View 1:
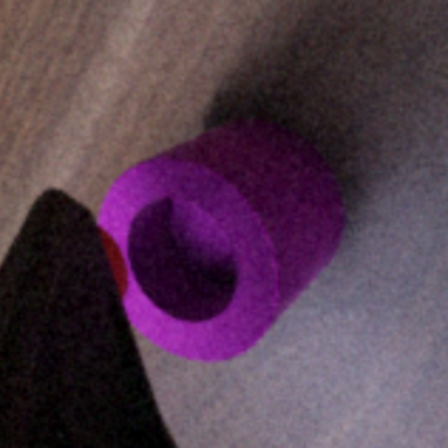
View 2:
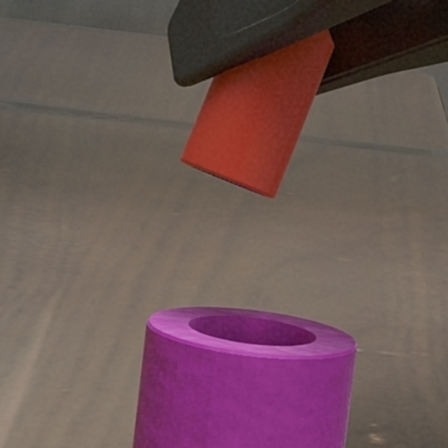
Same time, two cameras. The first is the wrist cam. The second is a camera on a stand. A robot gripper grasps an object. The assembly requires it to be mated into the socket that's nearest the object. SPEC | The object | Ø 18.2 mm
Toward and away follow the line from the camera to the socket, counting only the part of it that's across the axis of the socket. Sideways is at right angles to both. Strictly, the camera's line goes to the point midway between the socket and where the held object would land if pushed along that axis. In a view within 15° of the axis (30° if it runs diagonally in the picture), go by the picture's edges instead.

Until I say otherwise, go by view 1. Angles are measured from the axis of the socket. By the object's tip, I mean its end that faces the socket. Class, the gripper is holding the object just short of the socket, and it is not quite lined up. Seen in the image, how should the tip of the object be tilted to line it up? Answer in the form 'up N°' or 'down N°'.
down 11°

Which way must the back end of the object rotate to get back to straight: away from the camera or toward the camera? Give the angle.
Away from the camera, 15°

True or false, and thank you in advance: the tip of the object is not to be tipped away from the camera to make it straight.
True

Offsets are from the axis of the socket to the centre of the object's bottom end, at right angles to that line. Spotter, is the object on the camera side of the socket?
No
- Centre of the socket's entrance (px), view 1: (179, 259)
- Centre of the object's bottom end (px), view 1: (74, 270)
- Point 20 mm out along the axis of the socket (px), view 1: (122, 300)
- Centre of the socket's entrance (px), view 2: (252, 330)
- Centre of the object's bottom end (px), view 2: (226, 180)
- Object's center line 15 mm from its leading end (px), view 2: (258, 101)
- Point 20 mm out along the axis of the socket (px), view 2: (265, 220)
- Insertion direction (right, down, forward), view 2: [-0.12, 0.97, 0.20]
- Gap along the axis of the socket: 2.6 cm
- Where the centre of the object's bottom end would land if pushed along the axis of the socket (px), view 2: (210, 323)
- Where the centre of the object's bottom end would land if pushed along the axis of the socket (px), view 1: (153, 223)
